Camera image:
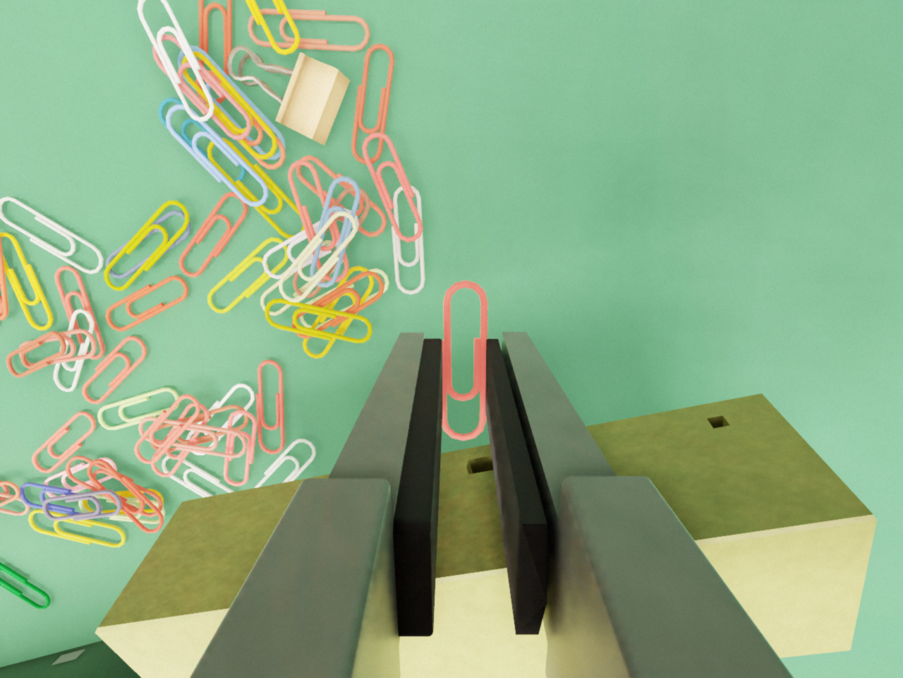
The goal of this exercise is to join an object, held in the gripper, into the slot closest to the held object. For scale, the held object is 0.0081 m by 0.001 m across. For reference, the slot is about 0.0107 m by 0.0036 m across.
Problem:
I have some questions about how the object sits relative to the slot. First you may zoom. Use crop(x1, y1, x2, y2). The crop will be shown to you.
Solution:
crop(270, 310, 540, 580)
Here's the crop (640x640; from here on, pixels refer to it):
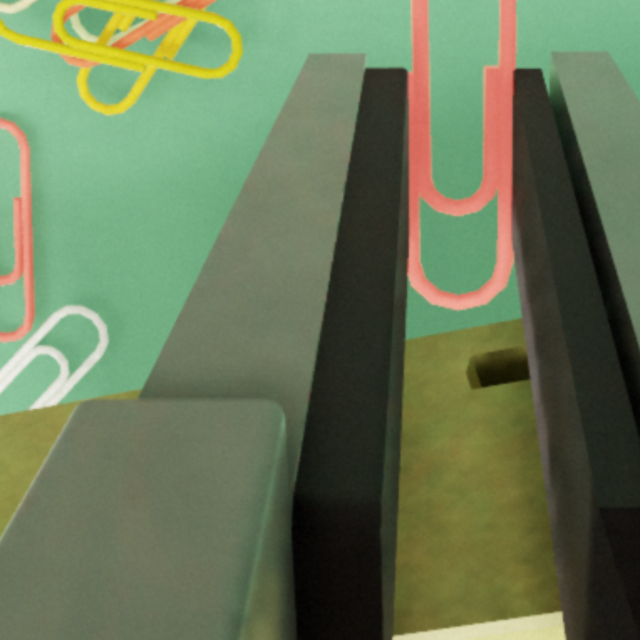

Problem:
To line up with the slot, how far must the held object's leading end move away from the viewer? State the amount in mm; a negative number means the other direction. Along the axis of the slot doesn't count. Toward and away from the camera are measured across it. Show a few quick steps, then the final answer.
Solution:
Leading end at (458, 310), slot at (535, 360)
Gap along the axis ≈ 6.1 mm
Pushed straight in, it lands at (479, 371)
Its miss has a component of 7.1 px away from the viewer
Scale that way ≈ 9.23 px/mm
Offset = 7.1 / 9.23 = 0.8 mm
Answer: -0.8

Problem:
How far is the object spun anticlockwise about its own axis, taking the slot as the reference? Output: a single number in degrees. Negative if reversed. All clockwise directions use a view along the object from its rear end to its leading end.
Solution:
3

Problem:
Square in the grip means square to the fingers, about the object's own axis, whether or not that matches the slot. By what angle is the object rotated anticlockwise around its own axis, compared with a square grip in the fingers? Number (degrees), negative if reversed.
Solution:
-1

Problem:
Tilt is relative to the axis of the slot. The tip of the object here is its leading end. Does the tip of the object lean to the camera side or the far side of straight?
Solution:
It leans to the camera side, by 15°.

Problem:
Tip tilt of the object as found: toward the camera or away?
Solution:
As found, the tip is tilted 15° toward the camera.

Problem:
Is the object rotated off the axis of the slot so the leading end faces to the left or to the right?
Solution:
Left

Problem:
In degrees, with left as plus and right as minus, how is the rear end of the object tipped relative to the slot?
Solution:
-16°
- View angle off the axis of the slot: 48°
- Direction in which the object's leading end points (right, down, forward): [0.01, 0.98, 0.20]
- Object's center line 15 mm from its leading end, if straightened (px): (402, 141)
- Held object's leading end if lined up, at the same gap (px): (516, 299)
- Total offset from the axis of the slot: 4.3 mm
